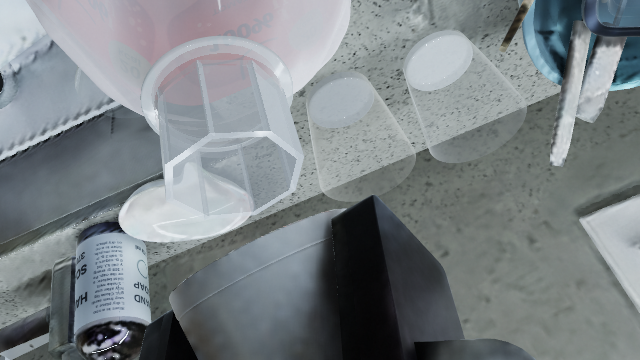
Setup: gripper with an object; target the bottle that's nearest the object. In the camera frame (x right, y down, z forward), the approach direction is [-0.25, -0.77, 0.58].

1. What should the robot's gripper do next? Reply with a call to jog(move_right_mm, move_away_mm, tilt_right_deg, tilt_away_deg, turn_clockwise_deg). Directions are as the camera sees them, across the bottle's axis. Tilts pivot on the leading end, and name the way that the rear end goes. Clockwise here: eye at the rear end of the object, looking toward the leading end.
jog(-2.2, 4.6, -13, -20, 0)

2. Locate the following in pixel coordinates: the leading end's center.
[263, 254]

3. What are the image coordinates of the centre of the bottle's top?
[235, 178]

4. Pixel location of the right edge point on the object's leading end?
[352, 213]

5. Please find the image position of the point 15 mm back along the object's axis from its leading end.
[302, 339]

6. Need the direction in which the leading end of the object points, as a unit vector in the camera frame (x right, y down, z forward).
[-0.44, -0.87, 0.23]

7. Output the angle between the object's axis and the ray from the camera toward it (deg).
81 deg

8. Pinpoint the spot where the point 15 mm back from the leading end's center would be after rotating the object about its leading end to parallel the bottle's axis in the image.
[282, 340]

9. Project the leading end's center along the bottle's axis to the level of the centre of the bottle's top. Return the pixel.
[243, 161]
